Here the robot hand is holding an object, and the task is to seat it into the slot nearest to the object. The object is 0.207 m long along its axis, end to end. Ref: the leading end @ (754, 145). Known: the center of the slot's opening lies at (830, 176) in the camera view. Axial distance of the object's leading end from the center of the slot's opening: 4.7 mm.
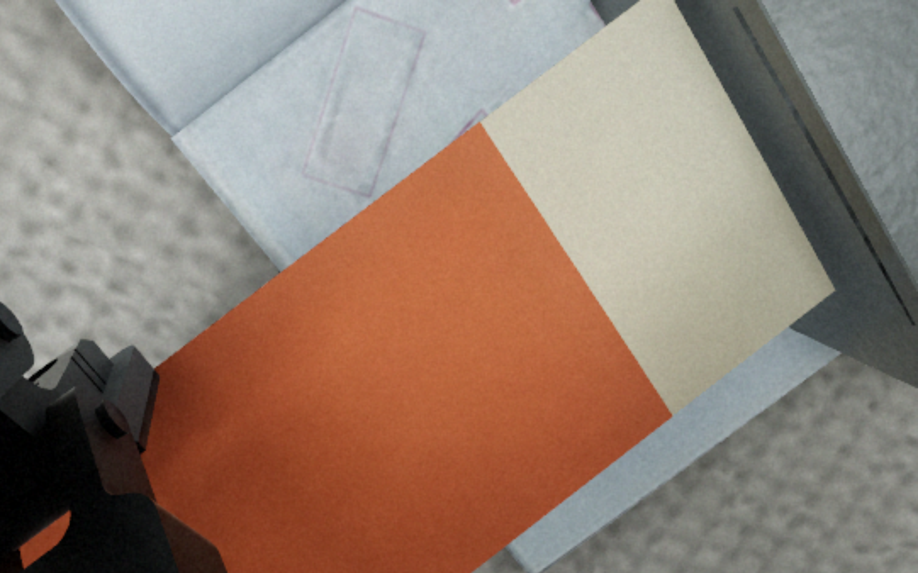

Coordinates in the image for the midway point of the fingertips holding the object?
(230, 546)
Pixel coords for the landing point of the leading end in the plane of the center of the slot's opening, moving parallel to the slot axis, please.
(775, 129)
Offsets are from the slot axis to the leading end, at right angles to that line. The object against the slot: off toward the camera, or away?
away
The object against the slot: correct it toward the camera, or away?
toward the camera
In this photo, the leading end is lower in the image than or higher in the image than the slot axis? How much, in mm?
higher, 12.4 mm
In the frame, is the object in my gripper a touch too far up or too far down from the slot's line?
up
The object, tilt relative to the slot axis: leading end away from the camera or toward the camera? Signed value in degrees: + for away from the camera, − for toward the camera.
4
